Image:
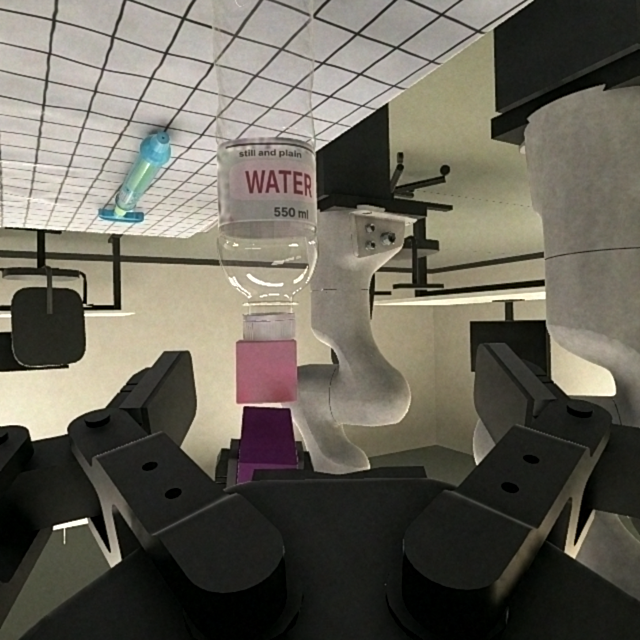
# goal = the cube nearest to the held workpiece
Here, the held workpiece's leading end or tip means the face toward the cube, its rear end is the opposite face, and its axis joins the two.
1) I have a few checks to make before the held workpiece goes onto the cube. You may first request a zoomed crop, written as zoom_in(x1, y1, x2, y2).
zoom_in(200, 370, 340, 510)
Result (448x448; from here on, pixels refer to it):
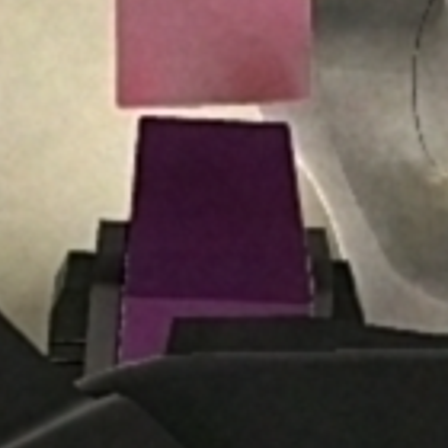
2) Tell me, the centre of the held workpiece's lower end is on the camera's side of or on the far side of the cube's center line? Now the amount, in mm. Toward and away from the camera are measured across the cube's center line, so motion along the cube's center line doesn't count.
Hard to tell from this view: somewhere between 4.0 mm to the camera's side and 12.0 mm to the far side. A closer look or another angle would help.
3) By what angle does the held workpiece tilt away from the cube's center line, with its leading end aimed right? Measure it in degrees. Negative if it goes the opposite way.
6
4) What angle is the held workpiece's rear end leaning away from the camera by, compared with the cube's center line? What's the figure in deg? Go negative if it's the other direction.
18
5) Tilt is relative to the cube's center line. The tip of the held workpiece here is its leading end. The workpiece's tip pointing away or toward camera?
toward
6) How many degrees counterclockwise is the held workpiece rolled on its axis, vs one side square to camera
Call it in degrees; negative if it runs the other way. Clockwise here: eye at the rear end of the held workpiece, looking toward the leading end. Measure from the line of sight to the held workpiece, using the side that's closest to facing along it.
-4
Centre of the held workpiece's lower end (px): (216, 198)
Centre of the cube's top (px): (212, 92)
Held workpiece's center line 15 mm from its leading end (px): (210, 270)
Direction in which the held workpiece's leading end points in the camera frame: [0.11, -0.95, -0.30]
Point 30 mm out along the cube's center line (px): (216, 258)
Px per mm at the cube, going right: 5.5
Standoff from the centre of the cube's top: 19.1 mm
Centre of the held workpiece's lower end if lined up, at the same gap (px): (215, 198)
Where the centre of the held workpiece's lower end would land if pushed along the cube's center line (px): (214, 92)
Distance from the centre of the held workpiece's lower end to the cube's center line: 0.3 mm
